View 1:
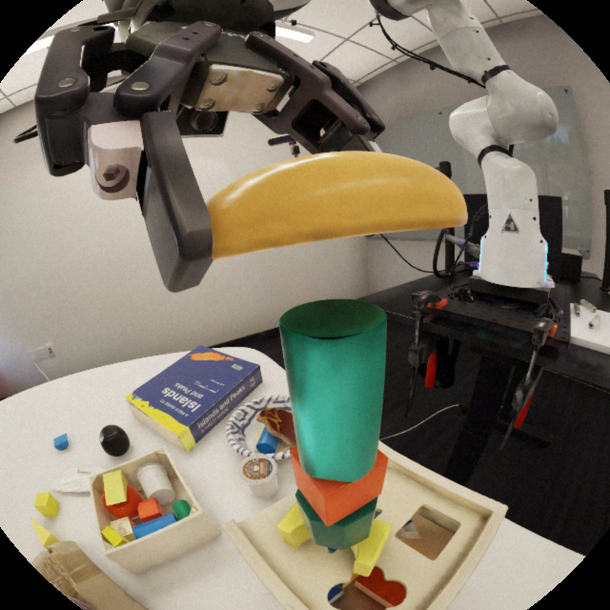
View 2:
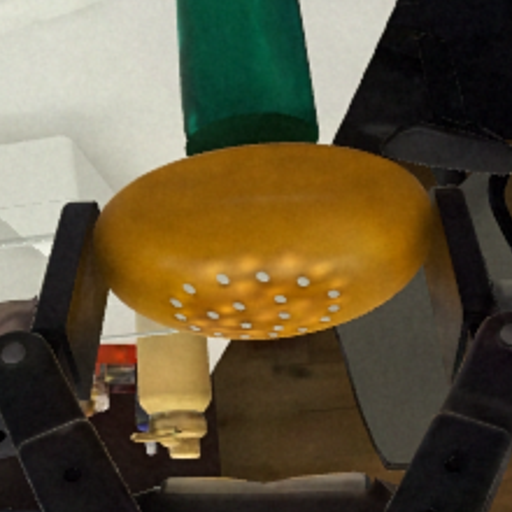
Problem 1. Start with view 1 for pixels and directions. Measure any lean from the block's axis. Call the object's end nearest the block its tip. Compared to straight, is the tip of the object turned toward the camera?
Yes

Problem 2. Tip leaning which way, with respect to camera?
Toward the camera.

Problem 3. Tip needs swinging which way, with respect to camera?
Away from the camera.

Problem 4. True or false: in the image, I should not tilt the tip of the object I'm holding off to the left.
False

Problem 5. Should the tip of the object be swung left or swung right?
It should be swung left.
